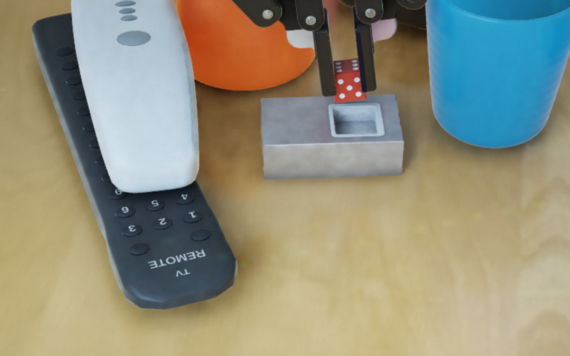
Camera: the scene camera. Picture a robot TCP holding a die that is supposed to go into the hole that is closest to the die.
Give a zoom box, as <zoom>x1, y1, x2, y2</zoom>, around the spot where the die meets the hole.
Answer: <zoom>270, 30, 400, 160</zoom>
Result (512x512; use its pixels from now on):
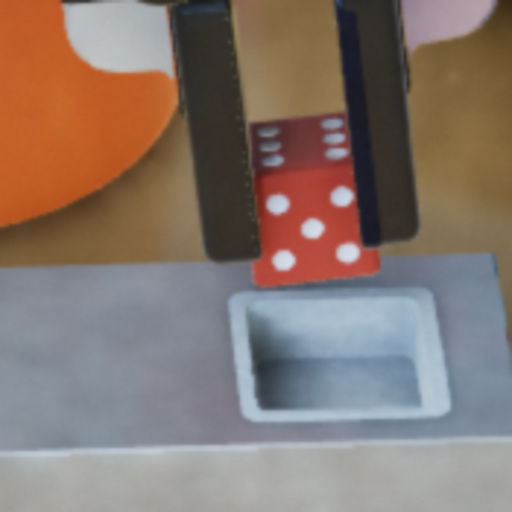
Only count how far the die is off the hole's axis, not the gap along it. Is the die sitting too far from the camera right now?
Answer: Yes
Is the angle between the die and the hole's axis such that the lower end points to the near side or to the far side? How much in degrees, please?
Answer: 9.0° to the near side
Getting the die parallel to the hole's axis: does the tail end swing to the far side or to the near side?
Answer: near side
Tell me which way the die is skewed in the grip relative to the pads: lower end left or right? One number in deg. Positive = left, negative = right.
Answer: +0.5
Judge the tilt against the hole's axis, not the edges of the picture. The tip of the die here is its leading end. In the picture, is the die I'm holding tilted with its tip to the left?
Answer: No
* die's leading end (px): [314, 254]
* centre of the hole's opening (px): [338, 353]
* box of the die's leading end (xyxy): [247, 217, 382, 292]
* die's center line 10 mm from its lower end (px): [306, 181]
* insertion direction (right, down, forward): [0.00, 0.75, 0.66]
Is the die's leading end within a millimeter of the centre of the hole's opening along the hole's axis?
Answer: no
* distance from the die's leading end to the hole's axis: 7 mm
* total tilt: 11.6°
